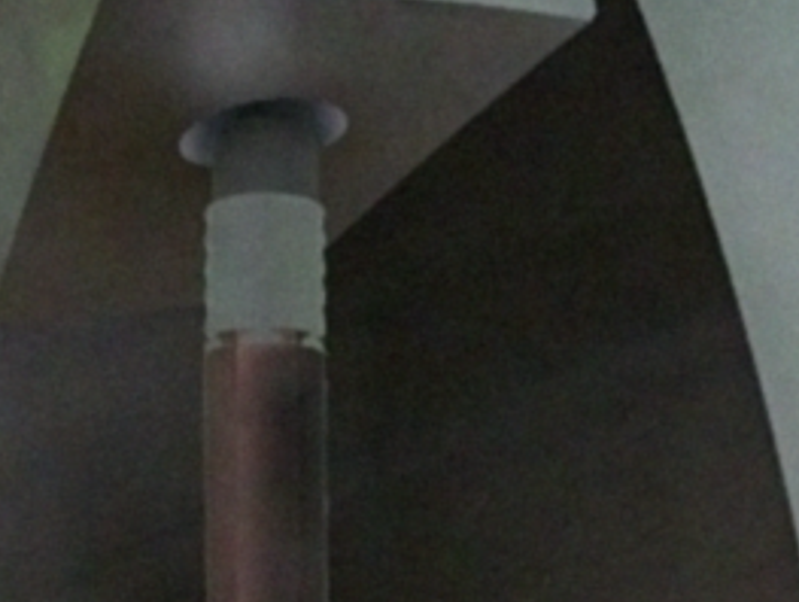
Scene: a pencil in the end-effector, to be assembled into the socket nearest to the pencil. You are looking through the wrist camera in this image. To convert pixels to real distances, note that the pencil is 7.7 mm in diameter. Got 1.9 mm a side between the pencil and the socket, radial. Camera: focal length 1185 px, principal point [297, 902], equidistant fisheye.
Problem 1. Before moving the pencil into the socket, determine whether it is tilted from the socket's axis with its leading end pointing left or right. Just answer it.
Right

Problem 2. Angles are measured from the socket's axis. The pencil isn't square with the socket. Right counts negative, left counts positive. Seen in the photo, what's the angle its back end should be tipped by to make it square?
-9°

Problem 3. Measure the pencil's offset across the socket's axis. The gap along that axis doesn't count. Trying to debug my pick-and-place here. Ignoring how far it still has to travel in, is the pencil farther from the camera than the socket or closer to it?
Closer

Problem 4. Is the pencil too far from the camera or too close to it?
Too close to the camera, by 2 mm.
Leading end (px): [264, 131]
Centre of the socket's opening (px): [263, 134]
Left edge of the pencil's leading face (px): [212, 133]
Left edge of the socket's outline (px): [179, 150]
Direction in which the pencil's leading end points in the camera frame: [-0.01, -0.97, -0.24]
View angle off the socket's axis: 66 degrees
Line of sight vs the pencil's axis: 67 degrees
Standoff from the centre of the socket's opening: 1 mm
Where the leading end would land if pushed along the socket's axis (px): [262, 122]
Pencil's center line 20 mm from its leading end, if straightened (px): [314, 409]
